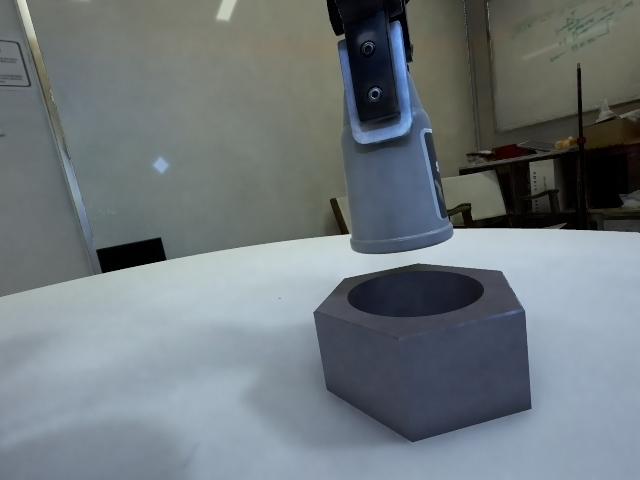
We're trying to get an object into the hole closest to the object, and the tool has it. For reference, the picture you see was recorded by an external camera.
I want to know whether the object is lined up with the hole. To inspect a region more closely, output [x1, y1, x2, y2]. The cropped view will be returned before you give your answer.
[270, 110, 530, 370]
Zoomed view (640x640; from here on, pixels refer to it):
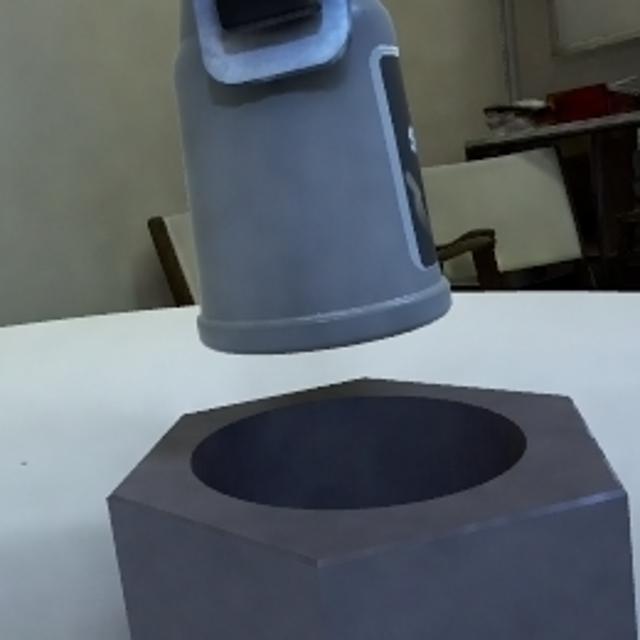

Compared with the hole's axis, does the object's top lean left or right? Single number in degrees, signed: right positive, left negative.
-2

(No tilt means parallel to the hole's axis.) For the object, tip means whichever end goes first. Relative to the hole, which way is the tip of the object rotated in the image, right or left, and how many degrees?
Right, 2 degrees

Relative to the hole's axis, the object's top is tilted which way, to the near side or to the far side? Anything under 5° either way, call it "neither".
neither

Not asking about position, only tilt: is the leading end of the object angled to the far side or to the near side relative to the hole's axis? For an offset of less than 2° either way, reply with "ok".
ok

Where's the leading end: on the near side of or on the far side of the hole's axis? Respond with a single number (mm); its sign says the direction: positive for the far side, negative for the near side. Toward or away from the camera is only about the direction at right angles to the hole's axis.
25
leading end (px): (321, 325)
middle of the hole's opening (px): (348, 442)
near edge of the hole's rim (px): (357, 509)
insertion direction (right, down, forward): [0.16, 0.98, 0.15]
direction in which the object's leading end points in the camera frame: [0.19, 0.97, 0.14]
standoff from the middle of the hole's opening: 14 mm
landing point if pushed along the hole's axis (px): (330, 398)
